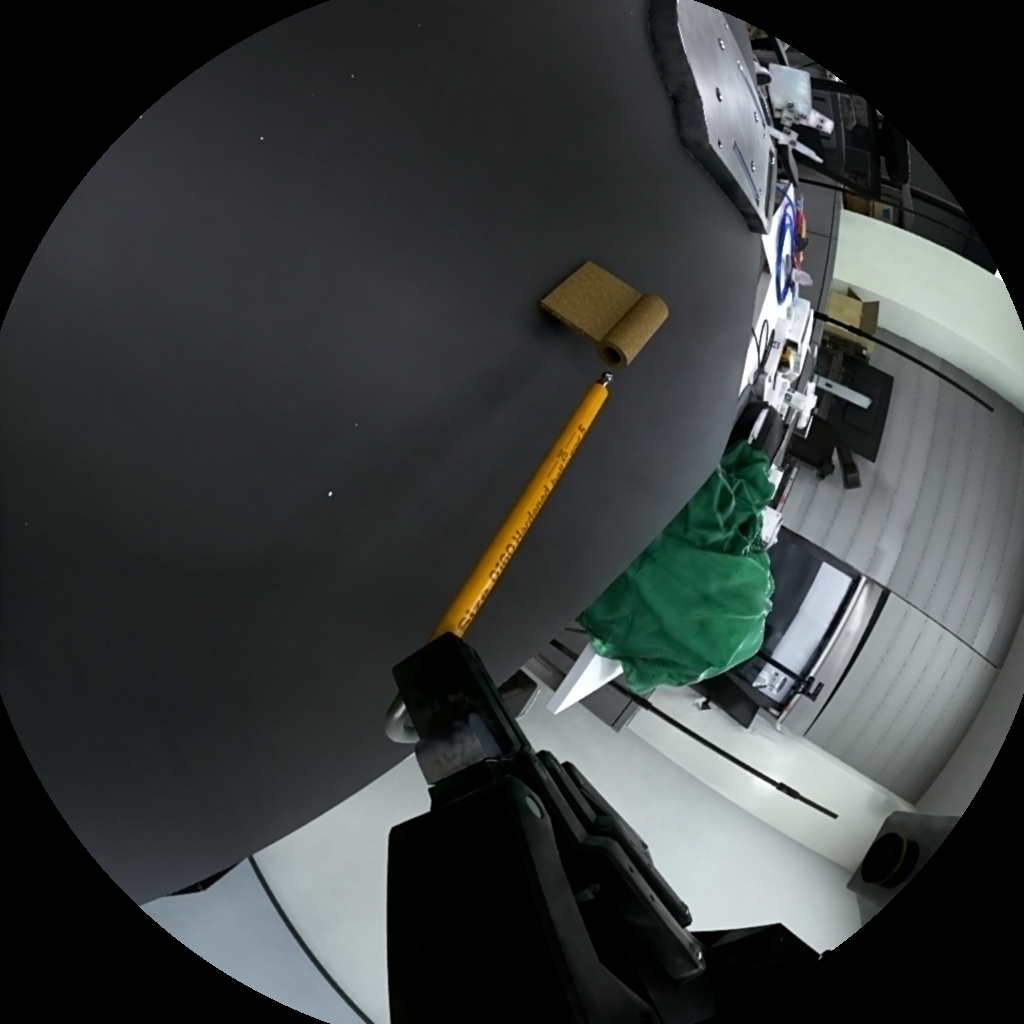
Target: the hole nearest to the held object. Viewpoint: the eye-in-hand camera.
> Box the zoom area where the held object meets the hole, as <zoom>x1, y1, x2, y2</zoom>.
<zoom>550, 330, 650, 430</zoom>
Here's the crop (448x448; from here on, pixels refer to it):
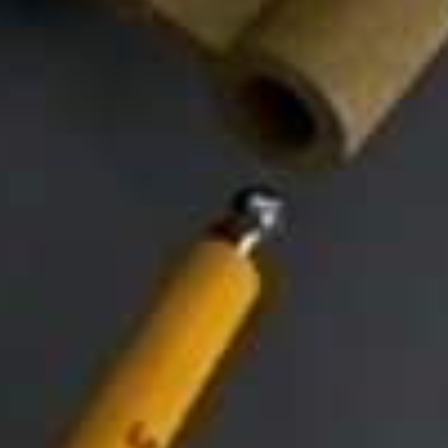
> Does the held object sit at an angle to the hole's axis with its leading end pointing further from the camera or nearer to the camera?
Further
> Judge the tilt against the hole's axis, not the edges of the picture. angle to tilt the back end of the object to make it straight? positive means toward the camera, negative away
-13°
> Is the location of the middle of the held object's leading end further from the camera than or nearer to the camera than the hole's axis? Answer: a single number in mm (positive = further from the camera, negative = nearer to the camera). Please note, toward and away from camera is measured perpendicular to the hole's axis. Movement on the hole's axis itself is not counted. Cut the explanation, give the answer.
7.9
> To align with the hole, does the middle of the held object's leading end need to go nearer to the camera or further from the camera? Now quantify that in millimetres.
Nearer, 7.9 mm
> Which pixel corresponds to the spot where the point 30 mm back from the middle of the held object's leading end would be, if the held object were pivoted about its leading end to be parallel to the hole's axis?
[84, 414]
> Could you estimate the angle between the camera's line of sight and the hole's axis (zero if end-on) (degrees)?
53°
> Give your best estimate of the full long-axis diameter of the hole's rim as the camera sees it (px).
96 px
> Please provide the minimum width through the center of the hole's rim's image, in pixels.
55 px
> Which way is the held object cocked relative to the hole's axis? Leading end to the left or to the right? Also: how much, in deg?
Left, 5°
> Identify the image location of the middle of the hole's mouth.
[275, 113]
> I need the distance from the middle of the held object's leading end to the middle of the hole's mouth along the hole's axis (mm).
3.0 mm
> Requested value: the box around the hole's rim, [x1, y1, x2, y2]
[235, 75, 316, 150]
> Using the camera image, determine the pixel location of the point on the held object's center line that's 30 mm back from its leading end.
[138, 405]
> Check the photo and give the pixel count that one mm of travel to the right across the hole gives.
11.0
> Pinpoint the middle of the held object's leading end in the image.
[264, 199]
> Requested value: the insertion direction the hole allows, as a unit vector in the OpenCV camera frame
[0.62, -0.77, 0.15]
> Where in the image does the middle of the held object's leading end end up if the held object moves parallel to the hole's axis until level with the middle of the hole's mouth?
[279, 180]
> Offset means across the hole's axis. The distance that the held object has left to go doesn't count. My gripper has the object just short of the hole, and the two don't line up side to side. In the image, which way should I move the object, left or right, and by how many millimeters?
Left, 4.4 mm
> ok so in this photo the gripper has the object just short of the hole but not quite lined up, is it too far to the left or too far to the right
too far to the right
